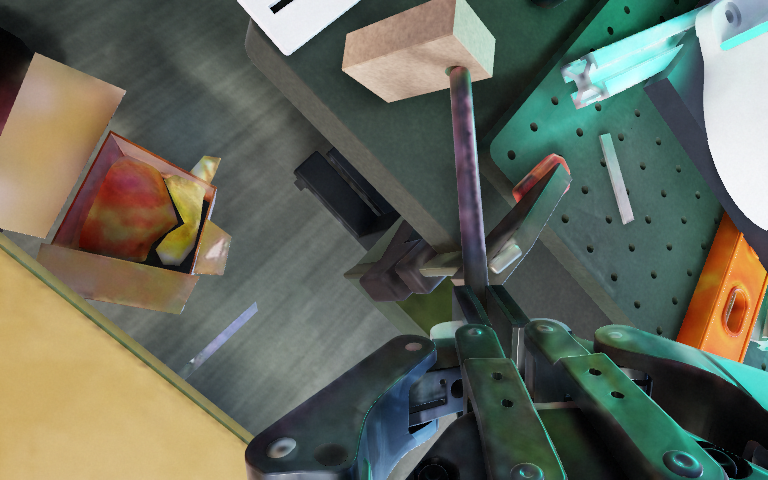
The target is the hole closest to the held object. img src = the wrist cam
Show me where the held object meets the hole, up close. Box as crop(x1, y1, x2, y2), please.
crop(400, 20, 520, 140)
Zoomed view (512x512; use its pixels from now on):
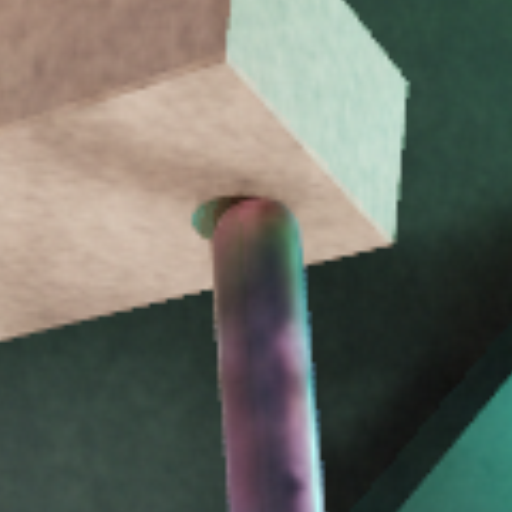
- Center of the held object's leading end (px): [254, 217]
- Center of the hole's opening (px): [240, 221]
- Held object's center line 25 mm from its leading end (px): [271, 438]
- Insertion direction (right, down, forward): [0.12, -0.98, 0.15]
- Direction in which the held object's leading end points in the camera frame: [-0.03, -0.97, 0.23]
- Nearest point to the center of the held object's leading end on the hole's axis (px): [238, 241]
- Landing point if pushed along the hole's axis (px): [256, 197]
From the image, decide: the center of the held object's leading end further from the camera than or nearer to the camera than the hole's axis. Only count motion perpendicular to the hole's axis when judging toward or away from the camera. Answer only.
Nearer
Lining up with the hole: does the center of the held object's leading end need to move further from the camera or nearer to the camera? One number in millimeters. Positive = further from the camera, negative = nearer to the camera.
+4.8
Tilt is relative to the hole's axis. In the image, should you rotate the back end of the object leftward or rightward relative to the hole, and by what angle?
Leftward, 9°
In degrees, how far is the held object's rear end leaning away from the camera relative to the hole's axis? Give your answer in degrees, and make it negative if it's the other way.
-4
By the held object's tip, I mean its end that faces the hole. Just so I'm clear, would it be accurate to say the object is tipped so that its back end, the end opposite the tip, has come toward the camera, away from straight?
Yes
